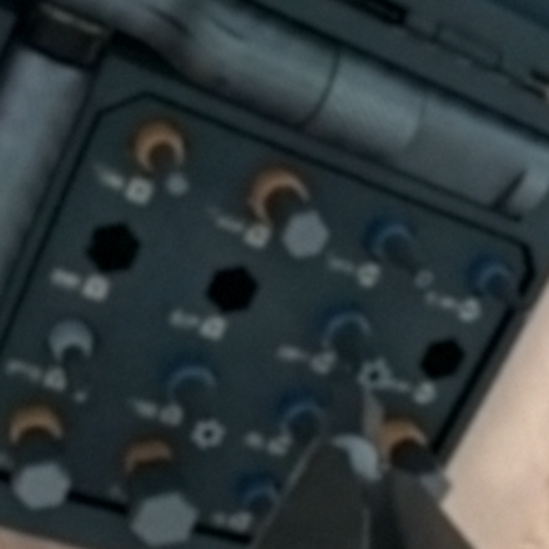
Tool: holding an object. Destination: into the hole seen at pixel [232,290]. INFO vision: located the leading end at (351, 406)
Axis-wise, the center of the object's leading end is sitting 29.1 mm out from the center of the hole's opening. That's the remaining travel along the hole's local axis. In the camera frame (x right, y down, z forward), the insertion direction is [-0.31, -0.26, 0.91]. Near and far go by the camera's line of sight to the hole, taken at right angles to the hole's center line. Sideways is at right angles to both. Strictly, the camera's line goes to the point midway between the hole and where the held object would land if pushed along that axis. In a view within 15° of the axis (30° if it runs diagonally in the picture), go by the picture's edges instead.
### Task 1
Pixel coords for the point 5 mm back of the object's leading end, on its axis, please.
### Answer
(350, 431)
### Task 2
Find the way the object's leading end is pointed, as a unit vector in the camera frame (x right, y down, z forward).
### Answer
[0.01, -0.36, 0.93]
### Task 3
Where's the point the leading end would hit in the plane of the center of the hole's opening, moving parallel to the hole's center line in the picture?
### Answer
(288, 302)
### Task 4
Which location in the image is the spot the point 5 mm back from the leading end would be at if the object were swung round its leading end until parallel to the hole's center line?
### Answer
(364, 427)
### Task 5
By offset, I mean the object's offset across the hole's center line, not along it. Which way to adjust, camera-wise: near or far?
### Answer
Near.
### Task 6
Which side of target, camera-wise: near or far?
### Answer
Far.
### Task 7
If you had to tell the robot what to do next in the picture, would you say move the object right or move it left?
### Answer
I'd say move it left.
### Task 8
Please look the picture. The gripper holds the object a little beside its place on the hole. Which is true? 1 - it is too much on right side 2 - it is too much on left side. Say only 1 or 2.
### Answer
1
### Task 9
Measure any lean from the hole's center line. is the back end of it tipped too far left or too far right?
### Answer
left
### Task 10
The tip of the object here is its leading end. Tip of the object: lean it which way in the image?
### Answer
Left
